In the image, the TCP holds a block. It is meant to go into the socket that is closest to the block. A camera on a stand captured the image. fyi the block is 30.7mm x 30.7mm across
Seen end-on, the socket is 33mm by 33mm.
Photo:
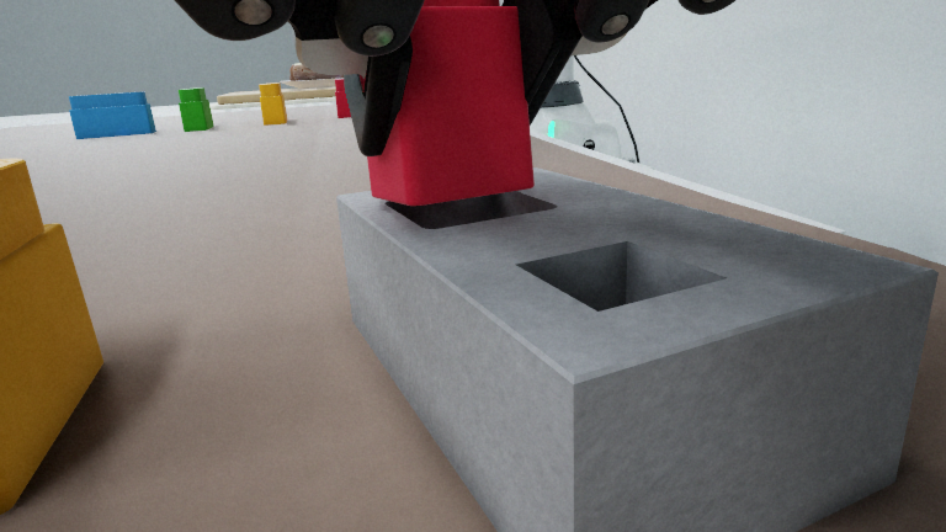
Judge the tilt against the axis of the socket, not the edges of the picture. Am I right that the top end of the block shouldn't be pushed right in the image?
No
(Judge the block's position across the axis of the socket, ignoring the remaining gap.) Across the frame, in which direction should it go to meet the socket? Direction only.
right
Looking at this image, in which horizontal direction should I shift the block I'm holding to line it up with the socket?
To the right.
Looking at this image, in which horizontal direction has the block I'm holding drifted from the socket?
To the left.
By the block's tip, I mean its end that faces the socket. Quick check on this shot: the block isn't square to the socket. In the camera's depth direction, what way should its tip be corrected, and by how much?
Away from the camera, 5.4°
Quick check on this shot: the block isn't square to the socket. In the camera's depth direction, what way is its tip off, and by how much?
Toward the camera, 5.4°
